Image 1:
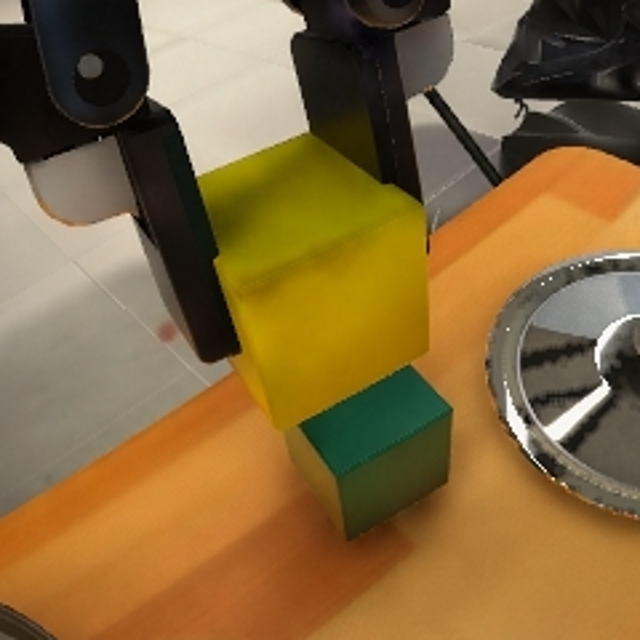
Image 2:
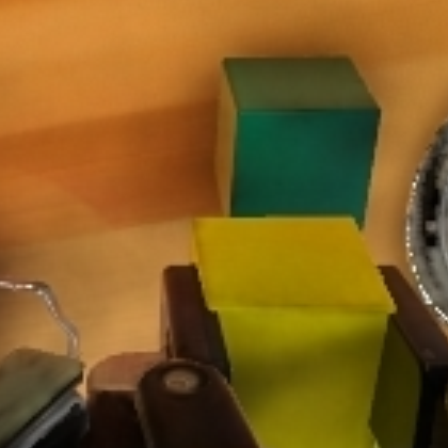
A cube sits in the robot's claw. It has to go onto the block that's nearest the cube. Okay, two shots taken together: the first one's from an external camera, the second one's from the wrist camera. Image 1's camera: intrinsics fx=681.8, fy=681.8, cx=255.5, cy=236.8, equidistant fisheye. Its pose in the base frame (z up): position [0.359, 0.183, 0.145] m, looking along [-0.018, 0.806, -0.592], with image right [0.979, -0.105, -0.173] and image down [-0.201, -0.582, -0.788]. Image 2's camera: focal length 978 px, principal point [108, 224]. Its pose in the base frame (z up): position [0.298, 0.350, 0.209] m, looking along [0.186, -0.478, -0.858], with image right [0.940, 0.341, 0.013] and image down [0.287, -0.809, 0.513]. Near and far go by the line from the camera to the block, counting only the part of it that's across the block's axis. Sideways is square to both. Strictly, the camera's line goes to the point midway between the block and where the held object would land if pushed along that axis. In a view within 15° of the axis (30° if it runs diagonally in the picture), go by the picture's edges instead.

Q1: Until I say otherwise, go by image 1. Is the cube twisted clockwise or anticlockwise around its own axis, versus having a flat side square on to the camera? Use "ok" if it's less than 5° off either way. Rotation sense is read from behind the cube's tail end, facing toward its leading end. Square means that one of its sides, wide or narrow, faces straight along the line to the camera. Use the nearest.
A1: anticlockwise
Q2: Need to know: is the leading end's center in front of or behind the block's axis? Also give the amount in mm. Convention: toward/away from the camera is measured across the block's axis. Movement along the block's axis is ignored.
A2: 11.2 mm in front
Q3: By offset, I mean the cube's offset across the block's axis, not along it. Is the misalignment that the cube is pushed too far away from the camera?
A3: No
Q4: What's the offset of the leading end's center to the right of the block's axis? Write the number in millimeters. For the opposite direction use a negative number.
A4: -7.8
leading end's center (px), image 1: [310, 338]
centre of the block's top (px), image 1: [359, 397]
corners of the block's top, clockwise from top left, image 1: [267, 383], [378, 328], [456, 409], [336, 478]
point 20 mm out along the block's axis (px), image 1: [352, 332]
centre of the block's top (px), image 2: [302, 175]
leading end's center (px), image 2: [266, 289]
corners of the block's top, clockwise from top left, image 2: [236, 108], [384, 108], [363, 236], [227, 237]
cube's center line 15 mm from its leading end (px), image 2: [279, 338]
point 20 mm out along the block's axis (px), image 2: [322, 224]
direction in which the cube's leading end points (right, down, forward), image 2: [-0.01, -0.49, 0.87]
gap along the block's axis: 31.5 mm
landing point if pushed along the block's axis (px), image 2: [243, 204]
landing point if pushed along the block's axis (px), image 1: [328, 443]
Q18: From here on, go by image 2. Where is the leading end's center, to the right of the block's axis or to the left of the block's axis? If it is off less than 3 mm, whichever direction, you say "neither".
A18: left
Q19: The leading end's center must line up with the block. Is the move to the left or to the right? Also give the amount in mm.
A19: 13.4 mm right
